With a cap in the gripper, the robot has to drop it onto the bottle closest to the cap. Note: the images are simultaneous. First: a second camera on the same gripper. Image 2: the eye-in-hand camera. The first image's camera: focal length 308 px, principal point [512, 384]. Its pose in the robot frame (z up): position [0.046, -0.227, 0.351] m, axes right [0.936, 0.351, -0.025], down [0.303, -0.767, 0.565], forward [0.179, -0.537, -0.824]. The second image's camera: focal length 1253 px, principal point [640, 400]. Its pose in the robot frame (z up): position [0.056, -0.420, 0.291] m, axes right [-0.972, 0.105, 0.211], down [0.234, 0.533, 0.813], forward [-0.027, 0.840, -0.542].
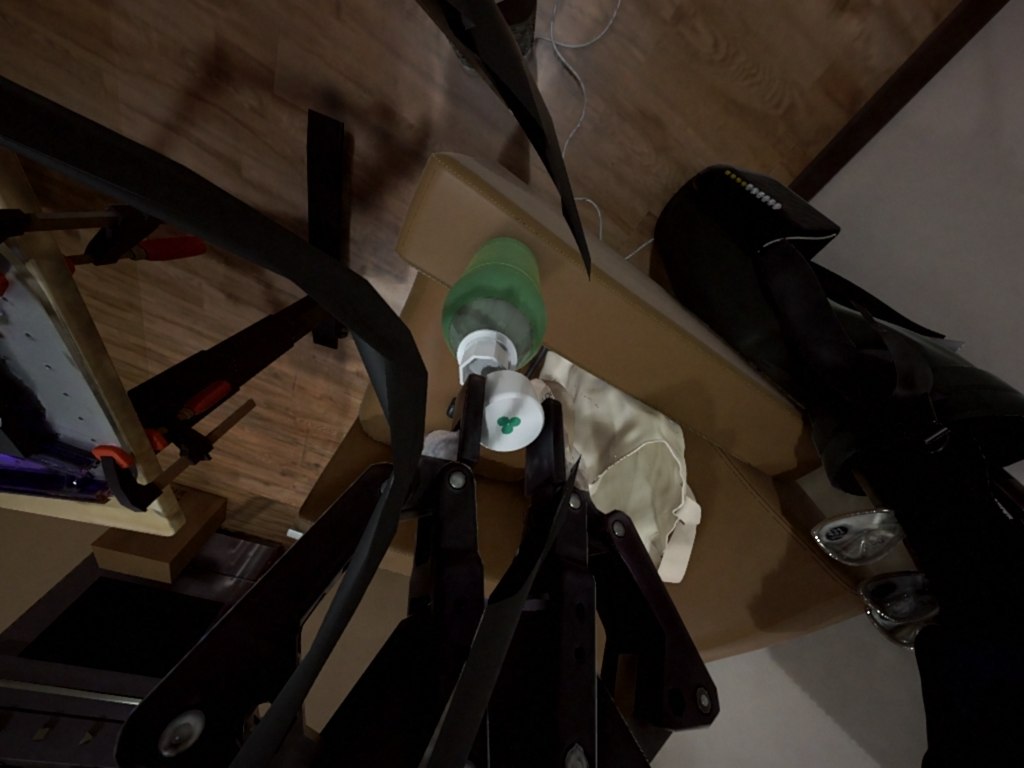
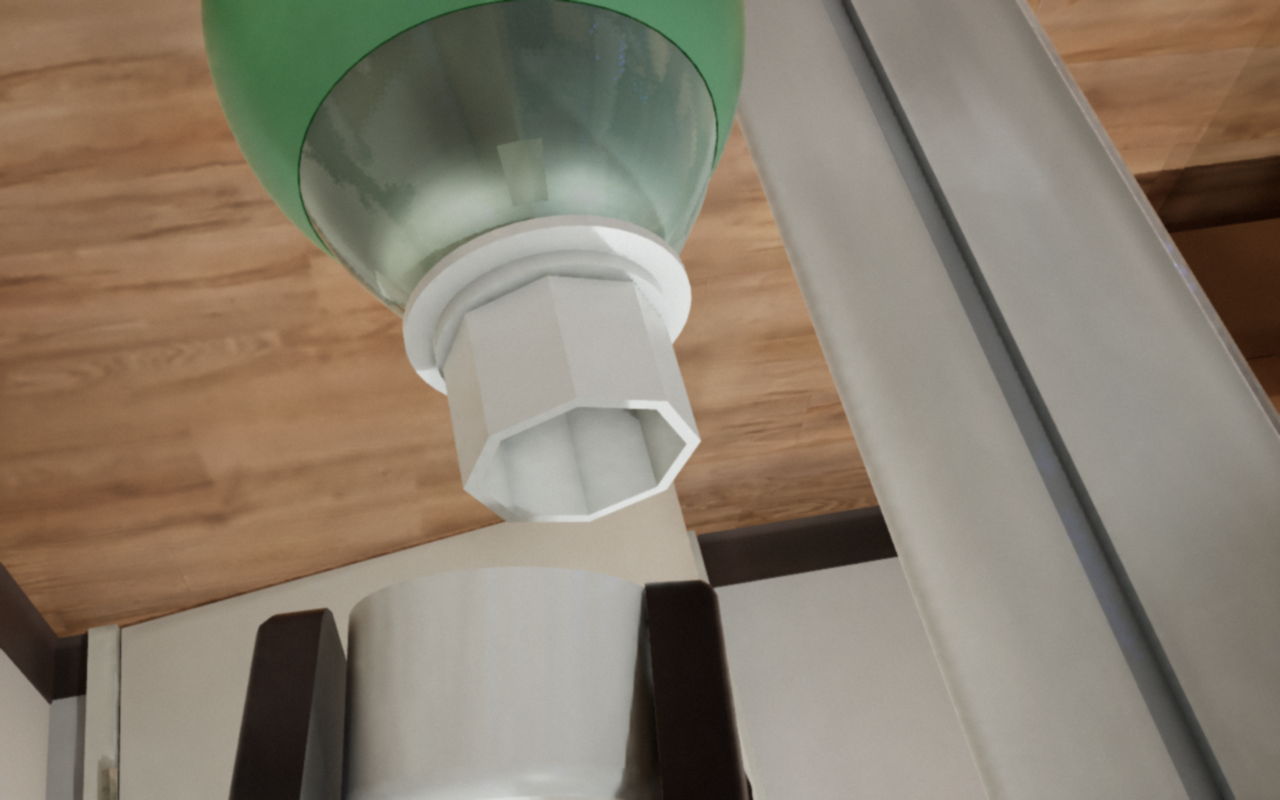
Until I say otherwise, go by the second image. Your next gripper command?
Tilt the cap's rear end 8.7 degrees right and 6.8 degrees towards the camera, pivoting on its leading end. Move the cap 10 mm right and 2 mm towards the camera. Then guide it straight on.
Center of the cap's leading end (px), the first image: [502, 399]
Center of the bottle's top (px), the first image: [483, 376]
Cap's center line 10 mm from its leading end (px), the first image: [506, 412]
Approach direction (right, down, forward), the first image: [0.03, -0.57, 0.82]
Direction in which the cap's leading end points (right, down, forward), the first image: [-0.16, -0.52, 0.84]
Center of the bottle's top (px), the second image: [584, 465]
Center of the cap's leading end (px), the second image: [507, 618]
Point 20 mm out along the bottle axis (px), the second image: [624, 645]
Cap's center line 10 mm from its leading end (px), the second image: [509, 722]
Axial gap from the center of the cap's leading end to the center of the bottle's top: 14 mm
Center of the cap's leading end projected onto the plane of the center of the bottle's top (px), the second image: [486, 494]
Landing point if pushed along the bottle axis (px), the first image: [504, 381]
